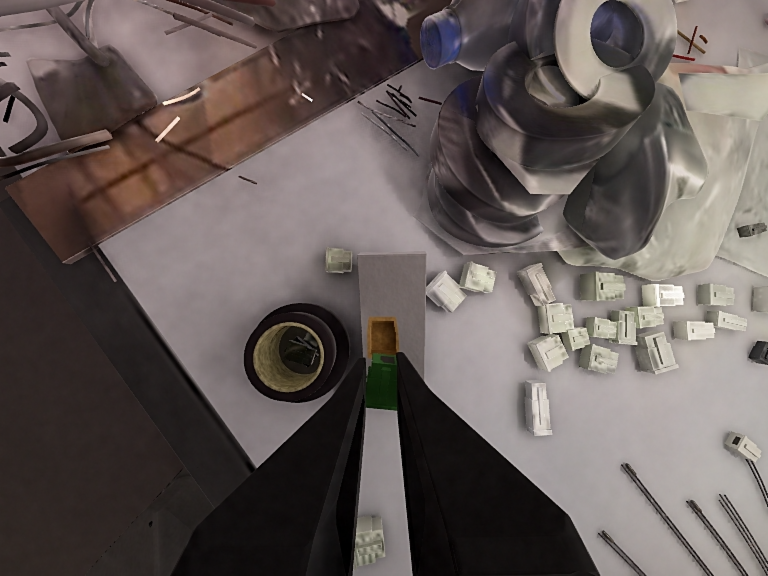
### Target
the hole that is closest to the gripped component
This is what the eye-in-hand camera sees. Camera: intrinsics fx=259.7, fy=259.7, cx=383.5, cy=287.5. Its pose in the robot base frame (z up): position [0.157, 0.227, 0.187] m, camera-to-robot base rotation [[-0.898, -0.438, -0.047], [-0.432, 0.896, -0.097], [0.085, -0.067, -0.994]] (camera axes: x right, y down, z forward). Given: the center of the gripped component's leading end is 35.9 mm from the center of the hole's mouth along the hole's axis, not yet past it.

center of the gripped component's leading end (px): (383, 374)
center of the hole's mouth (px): (382, 338)
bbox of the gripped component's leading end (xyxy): [365, 351, 402, 395]
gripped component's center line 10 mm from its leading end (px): (383, 389)
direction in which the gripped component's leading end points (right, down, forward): [-0.01, -0.28, 0.96]
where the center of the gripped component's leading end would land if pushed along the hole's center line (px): (388, 338)
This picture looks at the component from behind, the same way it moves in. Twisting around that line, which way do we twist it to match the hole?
Counterclockwise.
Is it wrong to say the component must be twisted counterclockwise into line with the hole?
No
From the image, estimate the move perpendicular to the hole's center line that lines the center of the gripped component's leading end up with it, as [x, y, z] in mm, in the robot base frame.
[2.8, 1.4, -0.5]
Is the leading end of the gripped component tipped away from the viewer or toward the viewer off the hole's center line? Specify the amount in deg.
0 degrees
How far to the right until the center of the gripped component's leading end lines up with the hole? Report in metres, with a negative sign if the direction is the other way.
-0.0031
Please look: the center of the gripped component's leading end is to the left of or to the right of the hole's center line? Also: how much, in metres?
right, 0.0031 m
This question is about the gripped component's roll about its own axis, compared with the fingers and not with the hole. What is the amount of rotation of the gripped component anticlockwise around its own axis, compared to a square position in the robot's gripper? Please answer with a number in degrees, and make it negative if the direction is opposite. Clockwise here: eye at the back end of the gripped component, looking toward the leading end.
-8
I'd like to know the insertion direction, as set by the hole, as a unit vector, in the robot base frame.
[0.00, -0.36, -0.93]
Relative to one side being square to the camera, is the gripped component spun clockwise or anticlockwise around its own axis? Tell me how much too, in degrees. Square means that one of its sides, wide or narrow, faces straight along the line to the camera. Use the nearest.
clockwise, 8 degrees
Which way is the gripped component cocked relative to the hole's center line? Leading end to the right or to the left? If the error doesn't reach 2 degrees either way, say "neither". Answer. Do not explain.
left
